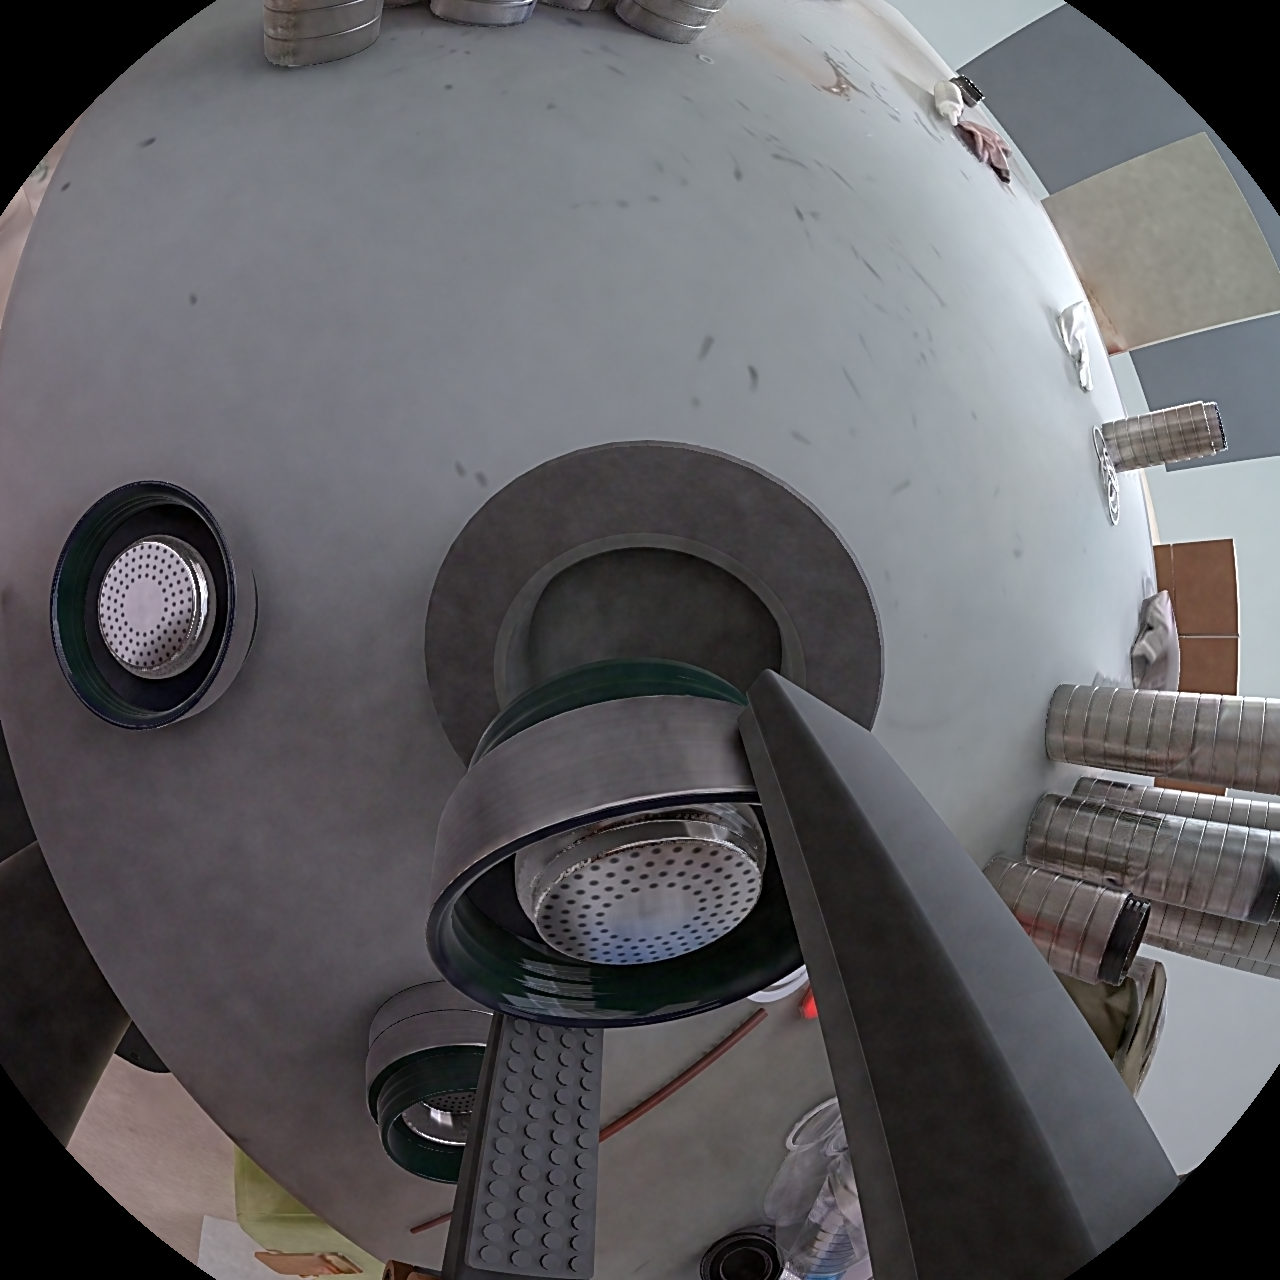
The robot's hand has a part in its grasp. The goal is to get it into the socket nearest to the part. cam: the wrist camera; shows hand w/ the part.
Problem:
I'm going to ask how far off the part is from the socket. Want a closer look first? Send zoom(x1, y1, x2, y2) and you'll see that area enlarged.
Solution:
zoom(230, 290, 930, 990)
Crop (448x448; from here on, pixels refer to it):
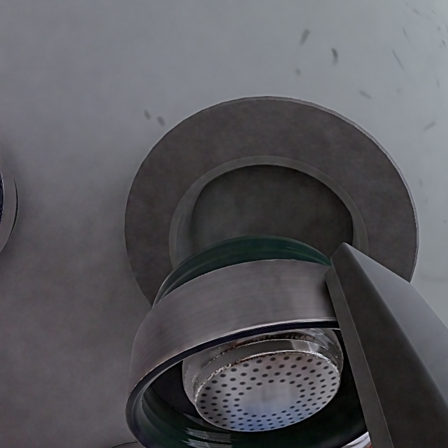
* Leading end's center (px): (251, 317)
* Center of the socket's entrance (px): (266, 257)
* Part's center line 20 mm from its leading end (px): (262, 368)
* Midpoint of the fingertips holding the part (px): (272, 358)
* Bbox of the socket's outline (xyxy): [176, 164, 360, 331]
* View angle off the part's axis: 45°
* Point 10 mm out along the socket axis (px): (262, 273)
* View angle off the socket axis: 28°
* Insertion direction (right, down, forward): [0.11, -0.36, 0.92]
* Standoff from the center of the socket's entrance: 14.8 mm
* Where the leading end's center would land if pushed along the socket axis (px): (257, 291)
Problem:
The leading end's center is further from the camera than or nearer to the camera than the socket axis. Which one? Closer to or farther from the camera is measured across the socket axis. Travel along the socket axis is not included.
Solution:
Further
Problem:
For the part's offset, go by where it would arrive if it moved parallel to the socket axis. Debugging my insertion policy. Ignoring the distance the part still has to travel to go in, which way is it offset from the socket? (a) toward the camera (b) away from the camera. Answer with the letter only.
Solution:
b
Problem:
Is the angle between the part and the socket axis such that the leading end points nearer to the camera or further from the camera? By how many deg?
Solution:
4° nearer
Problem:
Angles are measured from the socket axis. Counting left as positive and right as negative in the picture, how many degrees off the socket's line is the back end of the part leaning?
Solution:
-17°
